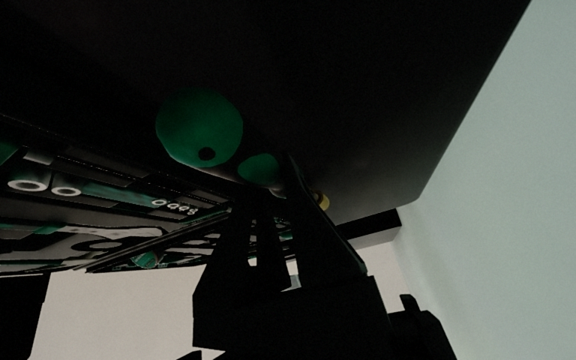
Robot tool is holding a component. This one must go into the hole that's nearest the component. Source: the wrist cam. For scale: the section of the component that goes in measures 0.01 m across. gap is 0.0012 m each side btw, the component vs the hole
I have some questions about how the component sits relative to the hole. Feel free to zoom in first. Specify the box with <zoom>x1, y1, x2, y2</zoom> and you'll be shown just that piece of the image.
<zoom>260, 130, 360, 230</zoom>
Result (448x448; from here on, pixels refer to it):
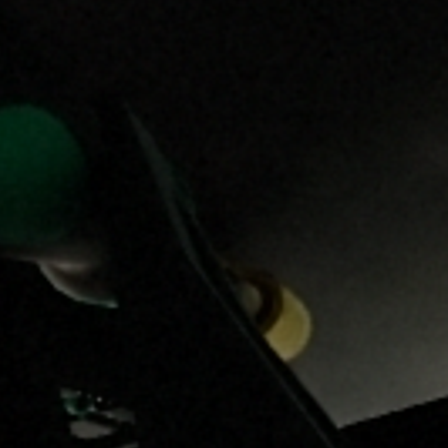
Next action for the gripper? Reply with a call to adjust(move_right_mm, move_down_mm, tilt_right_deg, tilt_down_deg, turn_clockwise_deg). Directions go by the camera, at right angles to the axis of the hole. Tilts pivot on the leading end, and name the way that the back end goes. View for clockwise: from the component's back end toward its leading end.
adjust(-1.1, -1.2, -5, -7, 0)
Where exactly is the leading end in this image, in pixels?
(243, 301)
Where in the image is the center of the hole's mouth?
(246, 303)
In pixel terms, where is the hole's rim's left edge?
(224, 305)
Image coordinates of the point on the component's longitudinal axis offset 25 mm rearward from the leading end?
(222, 289)
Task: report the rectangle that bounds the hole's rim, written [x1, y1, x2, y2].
[224, 282, 268, 325]
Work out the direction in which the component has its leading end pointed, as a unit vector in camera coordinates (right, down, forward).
[0.32, 0.20, 0.93]
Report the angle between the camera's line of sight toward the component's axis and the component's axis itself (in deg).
13.4
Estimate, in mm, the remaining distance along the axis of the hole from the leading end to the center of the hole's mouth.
Can't tell exactly at this size: probably 0 to 22 mm. A closer look would help.
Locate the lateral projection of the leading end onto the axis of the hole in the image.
(238, 297)
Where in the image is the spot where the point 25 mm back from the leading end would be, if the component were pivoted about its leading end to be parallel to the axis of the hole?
(213, 278)
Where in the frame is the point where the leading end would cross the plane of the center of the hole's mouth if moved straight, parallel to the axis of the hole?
(250, 307)
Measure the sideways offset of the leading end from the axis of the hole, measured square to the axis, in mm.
1.6
